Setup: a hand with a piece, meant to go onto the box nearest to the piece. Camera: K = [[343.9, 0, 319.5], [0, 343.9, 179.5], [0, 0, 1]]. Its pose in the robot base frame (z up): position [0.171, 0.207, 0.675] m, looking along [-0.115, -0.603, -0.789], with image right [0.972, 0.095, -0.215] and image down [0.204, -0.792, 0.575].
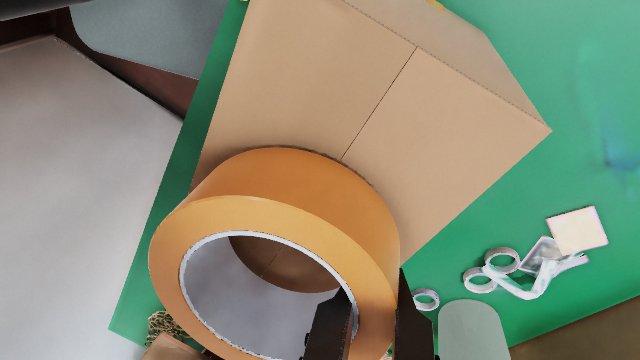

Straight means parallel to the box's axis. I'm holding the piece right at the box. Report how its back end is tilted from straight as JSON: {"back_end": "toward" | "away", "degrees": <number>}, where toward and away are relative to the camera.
{"back_end": "toward", "degrees": 5}

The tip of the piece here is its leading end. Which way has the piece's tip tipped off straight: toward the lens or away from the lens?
Away from the lens, by 5°.

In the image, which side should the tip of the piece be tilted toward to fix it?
Left

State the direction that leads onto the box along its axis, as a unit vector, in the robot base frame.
[0.00, 0.00, -1.00]

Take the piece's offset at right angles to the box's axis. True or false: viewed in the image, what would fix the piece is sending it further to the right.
False

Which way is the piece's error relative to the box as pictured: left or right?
Right

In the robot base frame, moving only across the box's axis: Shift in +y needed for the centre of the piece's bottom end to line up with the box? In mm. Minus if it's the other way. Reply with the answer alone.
1.0

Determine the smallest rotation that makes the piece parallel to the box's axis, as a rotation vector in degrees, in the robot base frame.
[5, 1, 0]

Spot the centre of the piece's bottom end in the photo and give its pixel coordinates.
(293,241)

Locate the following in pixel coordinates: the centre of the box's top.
(293,228)

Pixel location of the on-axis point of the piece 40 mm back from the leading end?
(267,301)

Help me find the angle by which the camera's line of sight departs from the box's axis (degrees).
47°

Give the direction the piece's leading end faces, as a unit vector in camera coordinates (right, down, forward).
[0.22, -0.50, 0.84]

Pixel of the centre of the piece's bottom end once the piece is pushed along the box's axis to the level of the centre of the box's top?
(297,231)

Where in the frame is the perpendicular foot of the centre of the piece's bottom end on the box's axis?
(289,239)

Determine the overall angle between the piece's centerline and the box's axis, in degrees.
5°
